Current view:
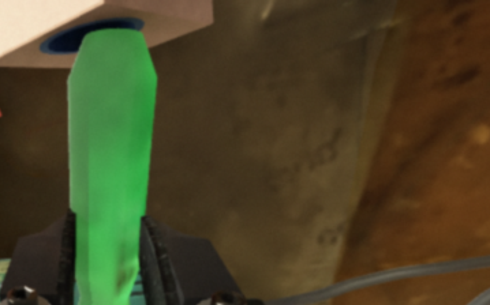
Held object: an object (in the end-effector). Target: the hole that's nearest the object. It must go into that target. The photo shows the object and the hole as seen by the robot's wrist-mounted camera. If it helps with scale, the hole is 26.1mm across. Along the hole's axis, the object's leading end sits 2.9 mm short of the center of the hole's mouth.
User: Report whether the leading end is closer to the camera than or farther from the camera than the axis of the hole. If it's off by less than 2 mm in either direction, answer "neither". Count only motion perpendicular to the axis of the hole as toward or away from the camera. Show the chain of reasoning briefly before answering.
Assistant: Leading end at x=113, y=36, hole at x=90, y=37
Gap along the axis ≈ 2.9 mm
Pushed straight in, it lands at x=111, y=24
Its miss has a component of 7.9 px closer to the camera
Scale that way ≈ 0.95 px/mm
Offset = 7.9 / 0.95 = 8.3 mm
=> closer

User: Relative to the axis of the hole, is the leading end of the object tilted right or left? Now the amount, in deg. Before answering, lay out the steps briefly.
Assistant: Leading end at x=113, y=36
50 mm back along its center line: x=106, y=216
If it were straight, that would be at x=136, y=214
The difference has a component of 29.7 px left
At about 3.27 px/mm, that's 29.7 / 3.27 = 9.1 mm
Its back end leans asin(9.1 / 50) = 10° that way, so its leading end points right
=> 10° right
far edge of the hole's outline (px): x=93, y=48
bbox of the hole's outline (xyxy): [47, 20, 135, 52]
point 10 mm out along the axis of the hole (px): x=96, y=74
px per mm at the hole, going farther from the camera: 0.9
